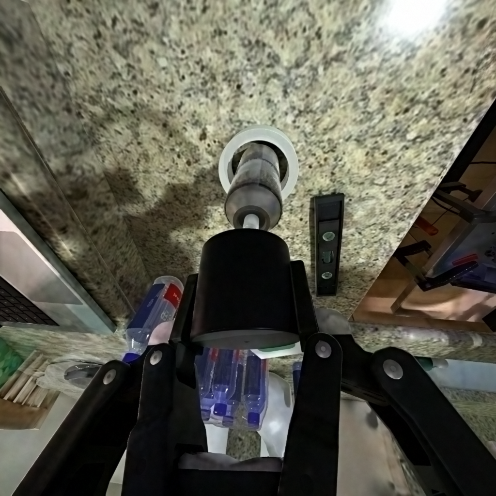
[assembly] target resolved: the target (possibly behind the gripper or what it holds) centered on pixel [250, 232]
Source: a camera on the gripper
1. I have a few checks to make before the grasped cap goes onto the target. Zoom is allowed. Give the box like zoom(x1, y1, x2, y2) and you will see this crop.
zoom(180, 200, 320, 340)
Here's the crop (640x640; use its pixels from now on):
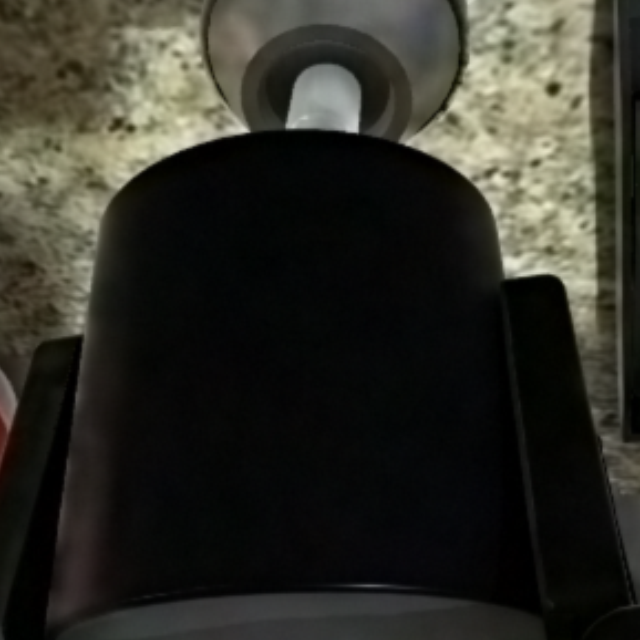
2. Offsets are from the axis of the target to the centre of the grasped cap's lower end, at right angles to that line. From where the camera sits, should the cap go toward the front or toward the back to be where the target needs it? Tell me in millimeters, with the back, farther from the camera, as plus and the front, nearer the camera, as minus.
+5.7 mm
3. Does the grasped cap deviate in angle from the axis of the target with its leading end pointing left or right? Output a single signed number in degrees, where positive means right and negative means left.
-8
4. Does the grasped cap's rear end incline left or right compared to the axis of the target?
right
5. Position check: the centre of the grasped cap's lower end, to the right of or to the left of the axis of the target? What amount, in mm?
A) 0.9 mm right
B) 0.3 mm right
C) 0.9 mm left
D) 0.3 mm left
C
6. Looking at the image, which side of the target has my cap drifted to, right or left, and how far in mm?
Left, 0.9 mm
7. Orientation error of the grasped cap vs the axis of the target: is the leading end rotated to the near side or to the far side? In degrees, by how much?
near side, 15°
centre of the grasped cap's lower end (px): [298, 255]
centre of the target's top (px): [319, 148]
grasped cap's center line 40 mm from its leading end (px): [304, 575]
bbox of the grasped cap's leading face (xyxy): [99, 126, 497, 344]
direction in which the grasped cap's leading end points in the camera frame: [-0.02, -0.82, 0.57]
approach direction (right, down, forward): [0.09, -0.64, 0.76]
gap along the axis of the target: 32.1 mm
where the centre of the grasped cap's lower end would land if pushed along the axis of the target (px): [318, 118]
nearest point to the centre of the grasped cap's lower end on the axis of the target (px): [300, 287]
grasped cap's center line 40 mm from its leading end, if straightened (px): [258, 531]
